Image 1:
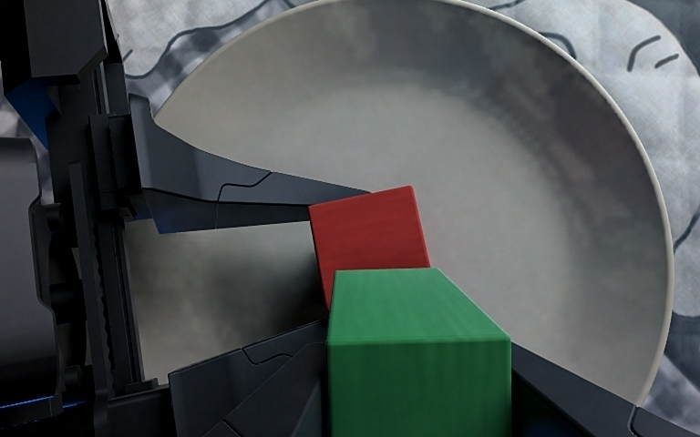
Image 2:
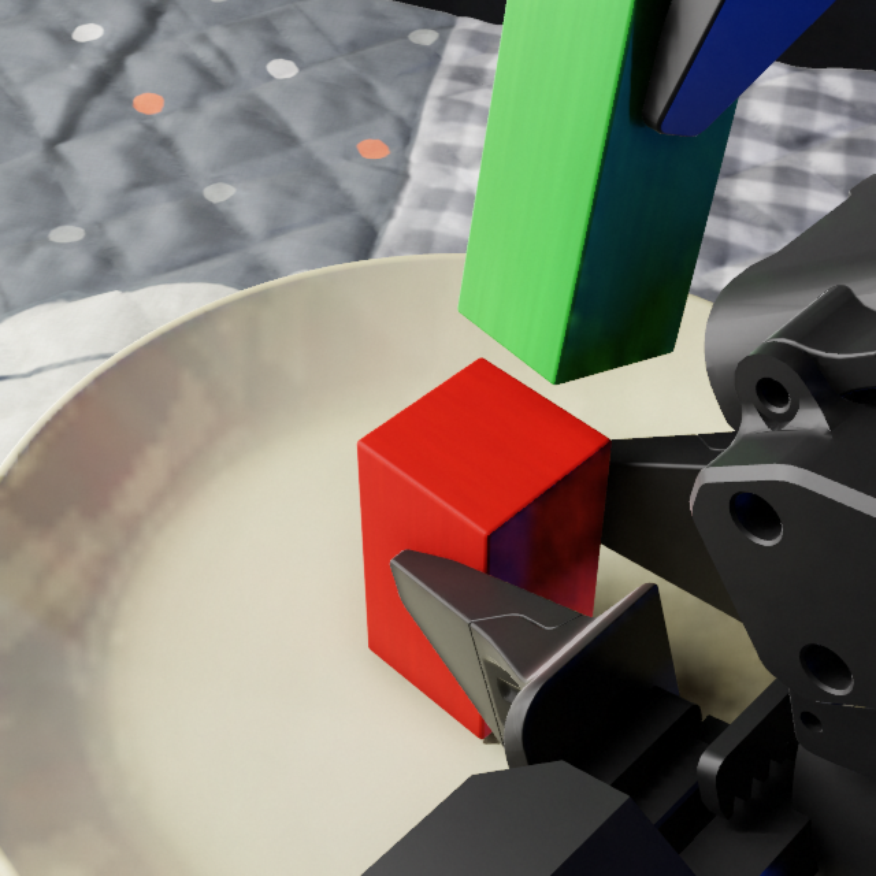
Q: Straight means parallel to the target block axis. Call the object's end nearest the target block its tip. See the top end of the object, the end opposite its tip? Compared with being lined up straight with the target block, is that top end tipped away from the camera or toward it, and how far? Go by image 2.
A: Away from the camera, 12 degrees.
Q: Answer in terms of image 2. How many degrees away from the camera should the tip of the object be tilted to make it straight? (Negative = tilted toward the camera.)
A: 12°
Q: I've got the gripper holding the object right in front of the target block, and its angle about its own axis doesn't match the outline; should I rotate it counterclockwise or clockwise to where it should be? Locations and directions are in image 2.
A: Rotate it 10° counterclockwise.
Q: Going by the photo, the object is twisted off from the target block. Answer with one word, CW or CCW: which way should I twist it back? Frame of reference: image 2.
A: CCW
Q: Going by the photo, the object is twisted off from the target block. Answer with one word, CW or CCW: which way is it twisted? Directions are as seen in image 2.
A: CW
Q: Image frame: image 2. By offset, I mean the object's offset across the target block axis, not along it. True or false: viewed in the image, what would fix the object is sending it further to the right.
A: False
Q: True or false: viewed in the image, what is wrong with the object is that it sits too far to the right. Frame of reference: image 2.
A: True
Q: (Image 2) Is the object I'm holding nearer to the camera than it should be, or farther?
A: It's farther than it should be.
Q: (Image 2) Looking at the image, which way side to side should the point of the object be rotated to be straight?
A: Right
